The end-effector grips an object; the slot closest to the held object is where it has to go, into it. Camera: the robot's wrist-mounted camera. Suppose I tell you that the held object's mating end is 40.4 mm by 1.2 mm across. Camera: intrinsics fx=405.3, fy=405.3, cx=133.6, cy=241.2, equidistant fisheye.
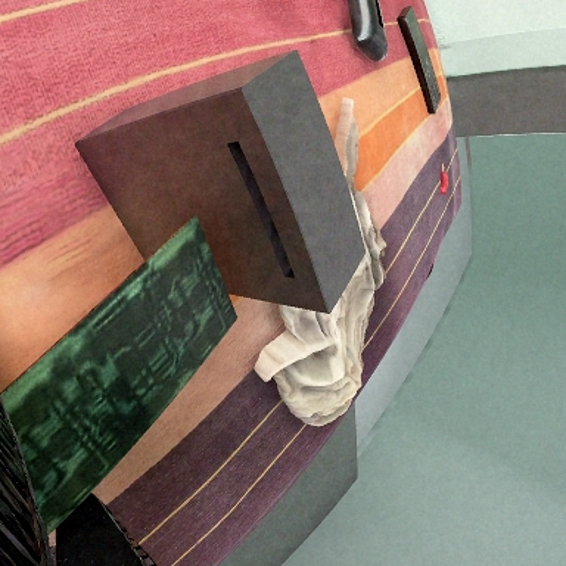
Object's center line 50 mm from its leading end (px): (112,386)
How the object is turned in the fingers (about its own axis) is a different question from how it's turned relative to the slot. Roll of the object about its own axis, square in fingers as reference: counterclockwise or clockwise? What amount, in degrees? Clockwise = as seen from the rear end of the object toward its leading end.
Clockwise, 1.1 deg
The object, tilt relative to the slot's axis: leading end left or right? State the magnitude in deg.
Left, 1.4 deg
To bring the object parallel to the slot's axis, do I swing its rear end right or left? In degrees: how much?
Left, 1.4 deg
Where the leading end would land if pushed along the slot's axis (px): (227,259)
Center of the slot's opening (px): (265,215)
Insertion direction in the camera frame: [0.68, -0.61, 0.41]
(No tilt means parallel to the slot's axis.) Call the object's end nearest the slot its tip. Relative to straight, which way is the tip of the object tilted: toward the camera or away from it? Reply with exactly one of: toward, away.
away
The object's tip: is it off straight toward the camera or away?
Away, by 8.5°.
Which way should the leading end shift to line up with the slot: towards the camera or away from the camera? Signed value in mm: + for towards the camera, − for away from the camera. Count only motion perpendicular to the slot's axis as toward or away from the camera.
28
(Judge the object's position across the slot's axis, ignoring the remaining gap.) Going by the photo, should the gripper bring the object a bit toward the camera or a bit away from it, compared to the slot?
A bit toward the camera, 28 mm.
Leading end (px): (217,270)
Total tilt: 8.6 deg
